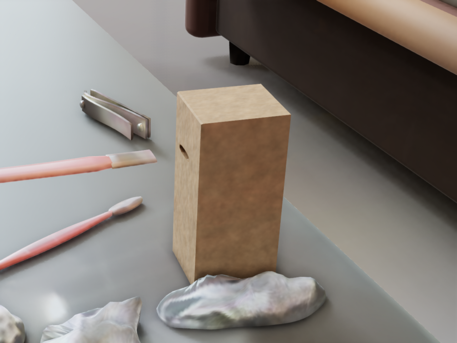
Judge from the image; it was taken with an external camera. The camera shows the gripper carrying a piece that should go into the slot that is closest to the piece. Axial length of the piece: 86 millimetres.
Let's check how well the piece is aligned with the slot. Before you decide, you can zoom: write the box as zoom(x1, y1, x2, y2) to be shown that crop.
zoom(30, 50, 200, 220)
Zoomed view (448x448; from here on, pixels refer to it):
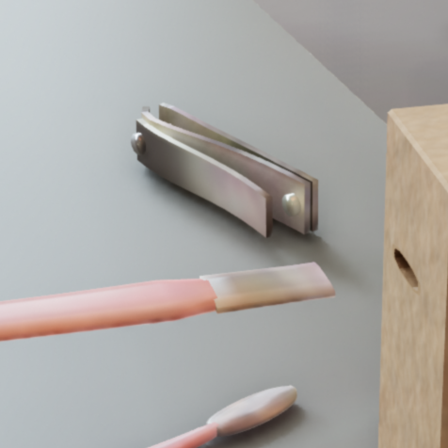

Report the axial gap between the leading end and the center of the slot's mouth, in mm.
11.4

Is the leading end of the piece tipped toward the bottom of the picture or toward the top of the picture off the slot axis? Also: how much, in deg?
0 degrees

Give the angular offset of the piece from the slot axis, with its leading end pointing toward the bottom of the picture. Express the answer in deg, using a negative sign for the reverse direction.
0

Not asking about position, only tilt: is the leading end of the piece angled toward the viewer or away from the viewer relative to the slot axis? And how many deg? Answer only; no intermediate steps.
1 degree away

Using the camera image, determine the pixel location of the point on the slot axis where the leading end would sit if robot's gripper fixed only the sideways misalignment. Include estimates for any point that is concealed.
[317, 279]

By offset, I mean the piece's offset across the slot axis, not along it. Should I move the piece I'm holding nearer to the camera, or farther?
I should move it farther.

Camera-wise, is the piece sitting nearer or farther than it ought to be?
nearer

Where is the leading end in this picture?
[325, 279]

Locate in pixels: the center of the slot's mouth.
[406, 269]

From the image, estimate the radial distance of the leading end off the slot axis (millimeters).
3.8
